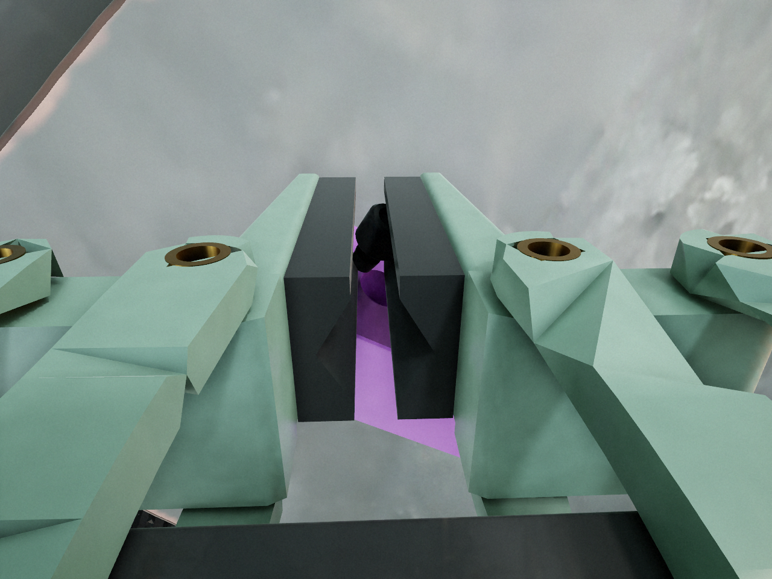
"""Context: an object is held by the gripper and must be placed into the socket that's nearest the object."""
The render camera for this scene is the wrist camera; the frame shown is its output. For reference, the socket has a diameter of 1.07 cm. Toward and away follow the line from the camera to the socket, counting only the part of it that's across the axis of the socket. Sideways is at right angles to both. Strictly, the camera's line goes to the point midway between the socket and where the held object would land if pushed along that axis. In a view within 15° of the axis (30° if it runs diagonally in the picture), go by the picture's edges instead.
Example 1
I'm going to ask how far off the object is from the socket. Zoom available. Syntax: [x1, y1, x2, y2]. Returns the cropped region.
[280, 200, 430, 350]
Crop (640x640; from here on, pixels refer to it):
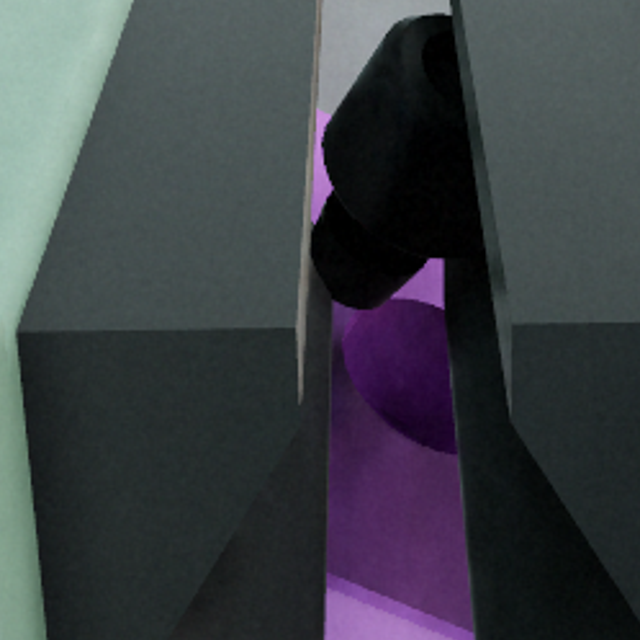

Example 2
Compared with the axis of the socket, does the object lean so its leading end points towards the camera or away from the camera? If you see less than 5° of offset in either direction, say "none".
none

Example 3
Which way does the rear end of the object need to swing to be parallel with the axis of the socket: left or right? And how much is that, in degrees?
2.0° left

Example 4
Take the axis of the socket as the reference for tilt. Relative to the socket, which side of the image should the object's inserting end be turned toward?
Right

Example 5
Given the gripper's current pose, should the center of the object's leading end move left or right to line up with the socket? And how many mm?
6.8 mm right

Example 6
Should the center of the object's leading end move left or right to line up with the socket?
Right

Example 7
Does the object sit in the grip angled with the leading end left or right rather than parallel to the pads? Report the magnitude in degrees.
28.2° left

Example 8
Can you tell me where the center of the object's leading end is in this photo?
(343, 276)

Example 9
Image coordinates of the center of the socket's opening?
(433, 375)

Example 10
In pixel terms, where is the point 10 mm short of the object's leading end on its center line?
(438, 144)

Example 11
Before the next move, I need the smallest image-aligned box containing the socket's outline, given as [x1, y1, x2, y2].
[342, 297, 522, 456]

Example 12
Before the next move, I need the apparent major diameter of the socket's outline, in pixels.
203

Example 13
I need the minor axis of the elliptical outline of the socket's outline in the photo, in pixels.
129

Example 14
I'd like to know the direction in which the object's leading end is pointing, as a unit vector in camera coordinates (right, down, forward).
[-0.49, 0.60, 0.63]

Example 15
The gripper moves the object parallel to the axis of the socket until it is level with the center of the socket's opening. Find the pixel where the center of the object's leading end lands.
(316, 318)

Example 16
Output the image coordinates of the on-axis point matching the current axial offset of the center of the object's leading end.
(463, 334)
